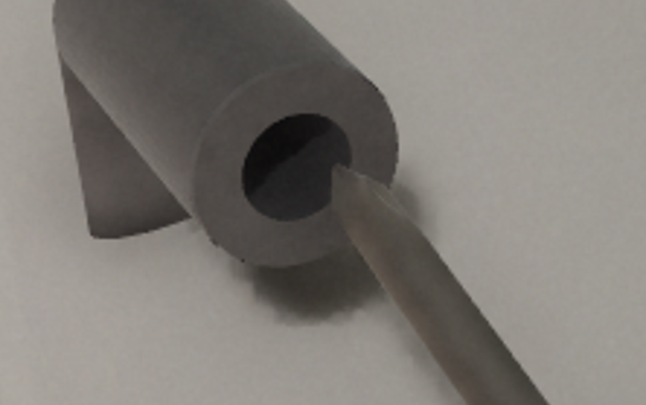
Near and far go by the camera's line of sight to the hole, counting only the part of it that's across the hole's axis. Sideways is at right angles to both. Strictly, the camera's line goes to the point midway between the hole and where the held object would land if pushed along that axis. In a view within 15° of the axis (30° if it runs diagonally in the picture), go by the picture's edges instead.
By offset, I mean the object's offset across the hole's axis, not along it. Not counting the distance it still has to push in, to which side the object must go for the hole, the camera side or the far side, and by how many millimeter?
To the far side, 1.5 mm.
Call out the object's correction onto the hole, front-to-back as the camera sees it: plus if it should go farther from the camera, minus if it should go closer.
+1.5 mm
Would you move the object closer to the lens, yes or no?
No
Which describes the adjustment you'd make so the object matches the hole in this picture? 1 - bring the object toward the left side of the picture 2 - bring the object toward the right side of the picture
1
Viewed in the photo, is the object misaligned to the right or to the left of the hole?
Right
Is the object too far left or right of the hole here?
right
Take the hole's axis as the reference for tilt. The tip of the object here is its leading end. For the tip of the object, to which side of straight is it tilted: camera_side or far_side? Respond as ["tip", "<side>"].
["tip", "camera_side"]
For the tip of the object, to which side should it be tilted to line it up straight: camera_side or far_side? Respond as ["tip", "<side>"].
["tip", "far_side"]
